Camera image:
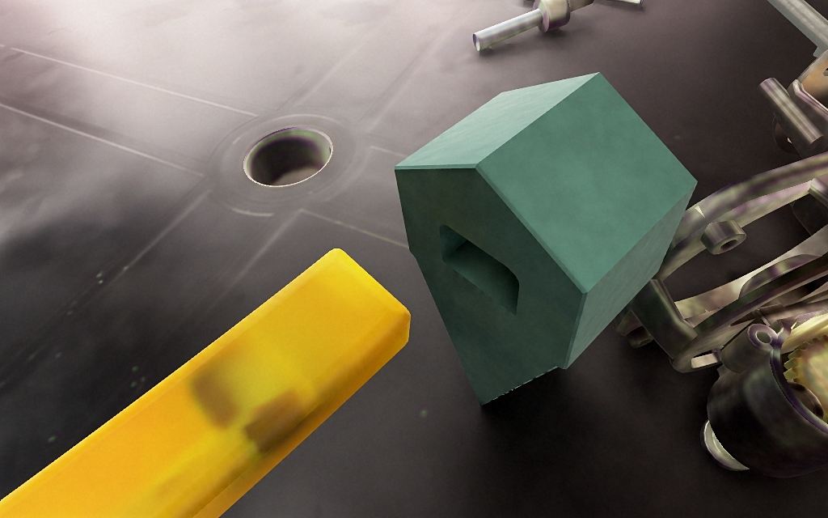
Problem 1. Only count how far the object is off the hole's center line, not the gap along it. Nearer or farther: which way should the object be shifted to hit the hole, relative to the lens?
Farther

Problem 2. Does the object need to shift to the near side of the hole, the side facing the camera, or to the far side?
far

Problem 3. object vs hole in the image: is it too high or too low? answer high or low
high

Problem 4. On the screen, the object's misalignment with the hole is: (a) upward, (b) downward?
(a) upward

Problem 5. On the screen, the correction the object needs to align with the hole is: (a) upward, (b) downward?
(b) downward
